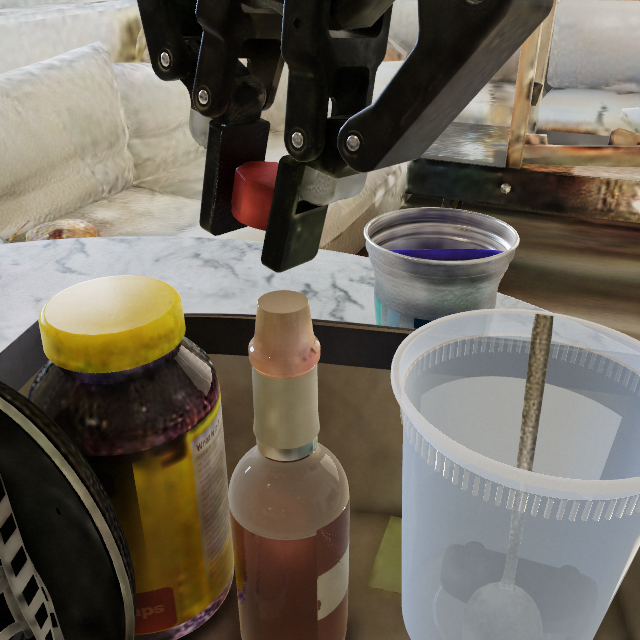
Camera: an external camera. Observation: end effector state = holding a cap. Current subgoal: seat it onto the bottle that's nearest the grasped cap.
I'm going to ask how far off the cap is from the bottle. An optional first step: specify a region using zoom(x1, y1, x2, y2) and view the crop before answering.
zoom(150, 130, 400, 380)
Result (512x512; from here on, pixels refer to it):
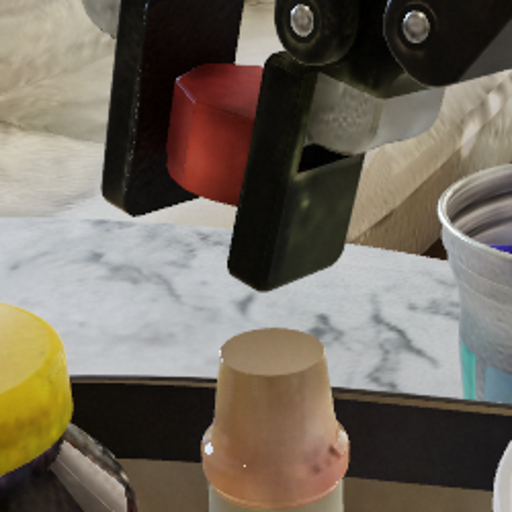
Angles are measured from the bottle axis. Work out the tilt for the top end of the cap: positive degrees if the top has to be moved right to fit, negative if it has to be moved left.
-11°
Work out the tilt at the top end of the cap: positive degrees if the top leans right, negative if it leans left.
+11°
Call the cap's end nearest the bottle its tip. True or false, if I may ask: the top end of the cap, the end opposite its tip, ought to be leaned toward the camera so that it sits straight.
False
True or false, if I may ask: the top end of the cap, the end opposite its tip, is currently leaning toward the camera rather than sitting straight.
True
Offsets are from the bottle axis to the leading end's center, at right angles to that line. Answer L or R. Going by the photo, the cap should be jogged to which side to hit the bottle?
R
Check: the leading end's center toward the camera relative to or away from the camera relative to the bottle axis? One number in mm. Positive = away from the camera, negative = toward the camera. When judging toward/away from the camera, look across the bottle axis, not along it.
+3.2
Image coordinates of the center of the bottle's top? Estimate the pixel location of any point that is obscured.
(272, 350)
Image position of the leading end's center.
(242, 175)
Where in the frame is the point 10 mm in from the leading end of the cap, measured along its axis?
(251, 118)
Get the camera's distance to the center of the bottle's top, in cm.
24.4 cm
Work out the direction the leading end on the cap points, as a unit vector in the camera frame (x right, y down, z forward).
[-0.19, 0.83, 0.52]
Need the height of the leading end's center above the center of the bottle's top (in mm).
30.5
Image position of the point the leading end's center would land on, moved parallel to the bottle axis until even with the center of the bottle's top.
(248, 342)
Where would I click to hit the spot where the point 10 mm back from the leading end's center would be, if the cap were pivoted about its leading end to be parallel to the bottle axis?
(239, 116)
